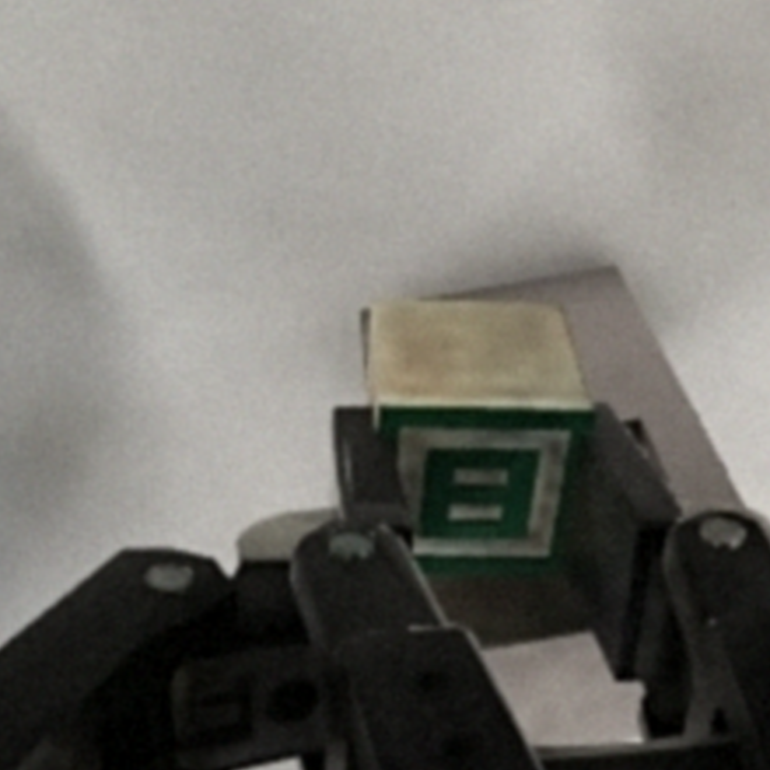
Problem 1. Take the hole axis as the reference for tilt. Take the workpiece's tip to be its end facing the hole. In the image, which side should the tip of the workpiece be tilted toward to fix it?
Right
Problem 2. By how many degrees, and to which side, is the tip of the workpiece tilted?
13° to the left
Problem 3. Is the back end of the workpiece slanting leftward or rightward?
It slants rightward.
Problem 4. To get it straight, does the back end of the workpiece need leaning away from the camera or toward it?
Away from the camera
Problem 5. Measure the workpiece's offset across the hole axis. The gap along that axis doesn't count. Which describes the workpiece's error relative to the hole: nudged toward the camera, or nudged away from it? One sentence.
It's nudged toward the camera.
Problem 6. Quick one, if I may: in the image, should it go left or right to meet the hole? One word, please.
right
